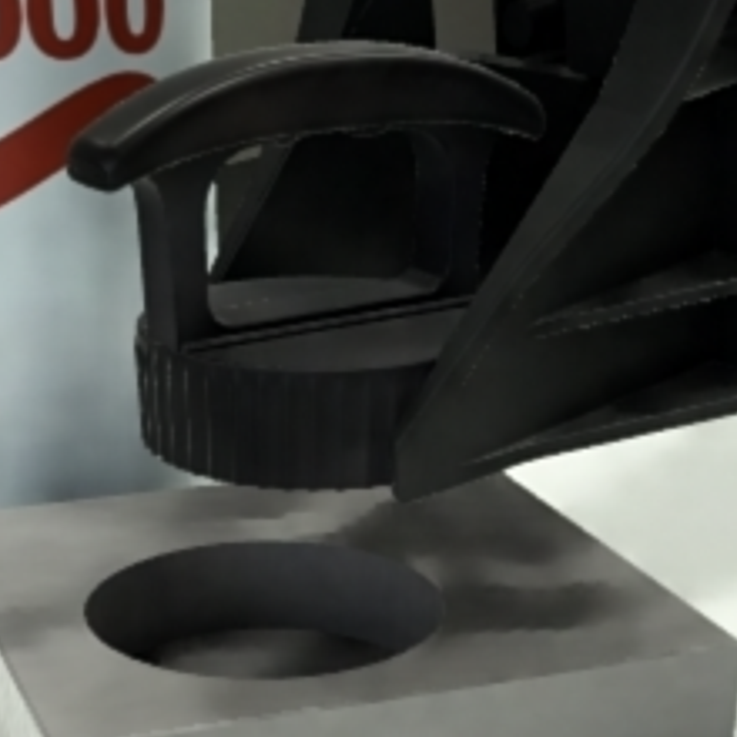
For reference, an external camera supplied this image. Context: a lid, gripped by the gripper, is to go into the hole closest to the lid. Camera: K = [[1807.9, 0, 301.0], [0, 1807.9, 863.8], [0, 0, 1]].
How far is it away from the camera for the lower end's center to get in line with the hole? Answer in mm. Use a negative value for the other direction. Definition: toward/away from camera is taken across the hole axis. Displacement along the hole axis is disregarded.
-1.8
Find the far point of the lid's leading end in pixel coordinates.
(313, 383)
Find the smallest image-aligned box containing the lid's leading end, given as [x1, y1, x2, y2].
[142, 383, 489, 492]
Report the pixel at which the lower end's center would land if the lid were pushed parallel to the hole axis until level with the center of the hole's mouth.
(316, 600)
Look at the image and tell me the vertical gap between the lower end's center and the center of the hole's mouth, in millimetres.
34.8
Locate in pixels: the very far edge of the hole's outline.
(266, 540)
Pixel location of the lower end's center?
(316, 433)
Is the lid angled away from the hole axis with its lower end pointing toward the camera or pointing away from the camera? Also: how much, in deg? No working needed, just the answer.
0.6° away
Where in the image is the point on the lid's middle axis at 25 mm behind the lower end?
(316, 303)
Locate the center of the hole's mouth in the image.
(264, 604)
